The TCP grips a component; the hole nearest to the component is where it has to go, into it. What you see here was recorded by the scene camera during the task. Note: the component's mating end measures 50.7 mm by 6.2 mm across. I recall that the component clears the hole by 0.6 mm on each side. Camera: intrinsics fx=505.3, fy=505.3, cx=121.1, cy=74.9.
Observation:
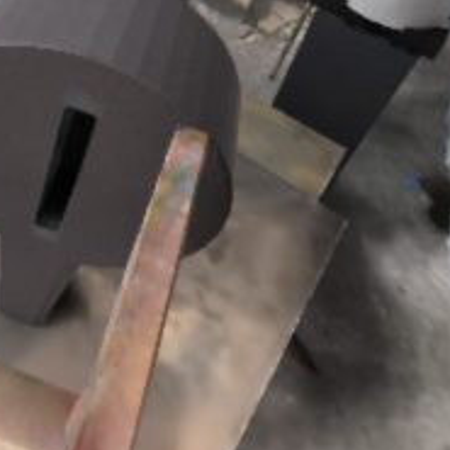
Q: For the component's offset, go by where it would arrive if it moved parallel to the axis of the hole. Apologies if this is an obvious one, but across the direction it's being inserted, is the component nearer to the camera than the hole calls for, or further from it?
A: nearer
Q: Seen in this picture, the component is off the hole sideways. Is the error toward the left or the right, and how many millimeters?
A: Toward the right, 24.0 mm
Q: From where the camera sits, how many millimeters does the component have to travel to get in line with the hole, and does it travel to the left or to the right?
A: 24.0 mm, to the left
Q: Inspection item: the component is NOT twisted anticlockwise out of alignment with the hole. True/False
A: False
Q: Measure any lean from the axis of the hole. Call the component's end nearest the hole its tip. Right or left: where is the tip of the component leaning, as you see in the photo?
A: right
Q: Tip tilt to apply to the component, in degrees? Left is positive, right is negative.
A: +4°
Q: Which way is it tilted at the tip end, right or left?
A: right
